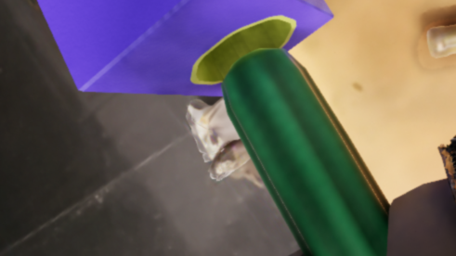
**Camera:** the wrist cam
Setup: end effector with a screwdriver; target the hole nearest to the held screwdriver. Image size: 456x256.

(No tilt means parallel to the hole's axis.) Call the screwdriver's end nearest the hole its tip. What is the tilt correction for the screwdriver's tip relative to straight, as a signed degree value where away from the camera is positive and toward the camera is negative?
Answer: +6°
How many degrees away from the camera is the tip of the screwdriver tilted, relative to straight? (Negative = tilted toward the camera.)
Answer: -6°
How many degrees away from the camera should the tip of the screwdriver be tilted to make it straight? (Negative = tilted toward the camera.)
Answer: 6°
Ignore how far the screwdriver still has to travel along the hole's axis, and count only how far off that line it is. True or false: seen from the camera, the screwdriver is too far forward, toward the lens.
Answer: False
